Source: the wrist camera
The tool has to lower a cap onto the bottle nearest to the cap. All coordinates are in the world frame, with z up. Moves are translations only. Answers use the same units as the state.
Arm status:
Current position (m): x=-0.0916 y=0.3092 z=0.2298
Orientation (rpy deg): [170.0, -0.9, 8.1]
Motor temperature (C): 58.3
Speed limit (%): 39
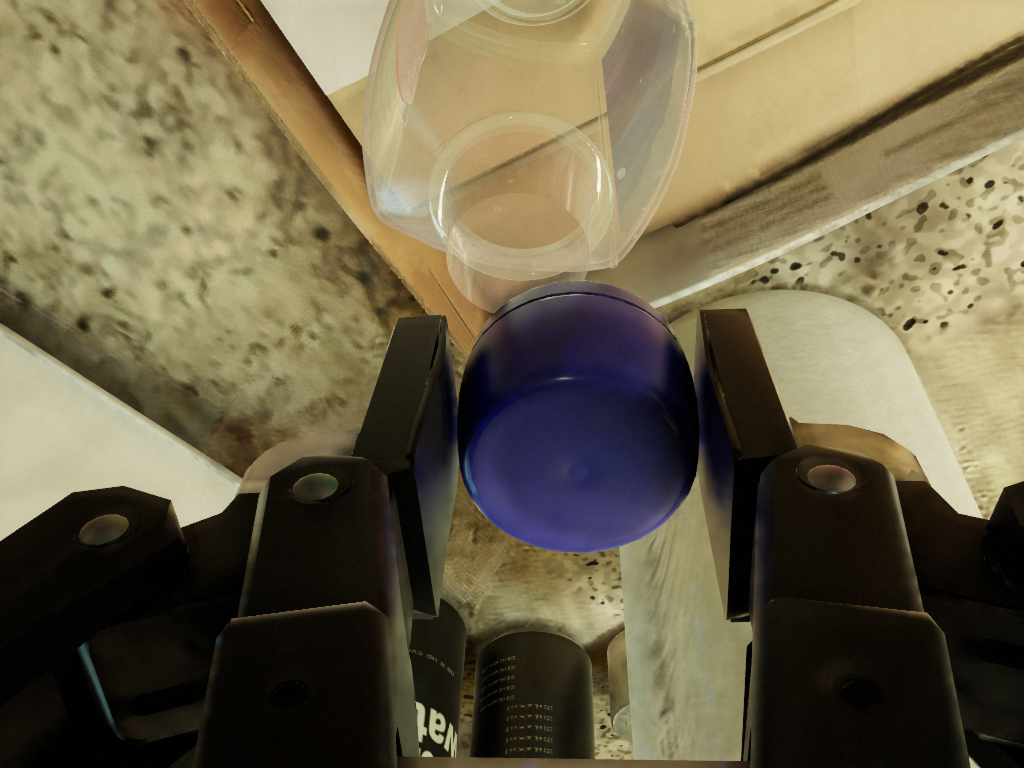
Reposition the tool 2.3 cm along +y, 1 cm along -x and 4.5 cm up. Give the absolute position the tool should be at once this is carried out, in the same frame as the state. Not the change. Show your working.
Now at x=-0.0916 y=0.3092 z=0.2298
Move by x=-0.0100 y=0.0230 z=0.0450
x: -0.0916 - 0.0100 = -0.1016
y: 0.3092 + 0.0230 = 0.3322
z: 0.2298 + 0.0450 = 0.2748
Answer: x=-0.1016 y=0.3322 z=0.2748
